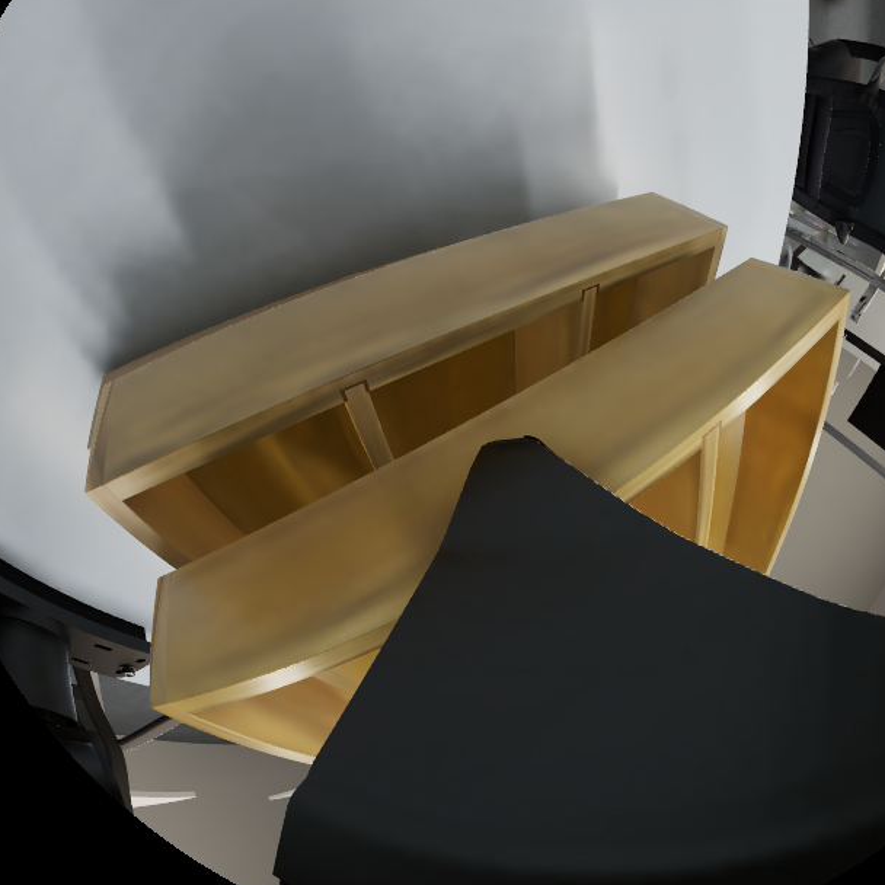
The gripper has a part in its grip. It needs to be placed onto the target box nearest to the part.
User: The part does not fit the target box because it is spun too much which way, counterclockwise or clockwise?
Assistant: counterclockwise
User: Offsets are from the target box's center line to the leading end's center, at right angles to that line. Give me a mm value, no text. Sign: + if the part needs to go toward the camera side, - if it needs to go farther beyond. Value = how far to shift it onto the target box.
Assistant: 16
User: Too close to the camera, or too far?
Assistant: Too far.
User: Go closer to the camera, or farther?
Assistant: Closer.
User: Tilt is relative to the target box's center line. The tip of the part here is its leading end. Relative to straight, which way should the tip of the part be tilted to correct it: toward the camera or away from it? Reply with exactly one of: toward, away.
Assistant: toward
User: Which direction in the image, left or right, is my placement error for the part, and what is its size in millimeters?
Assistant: Right, 7 mm
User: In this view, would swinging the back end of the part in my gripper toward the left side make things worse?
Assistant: Yes
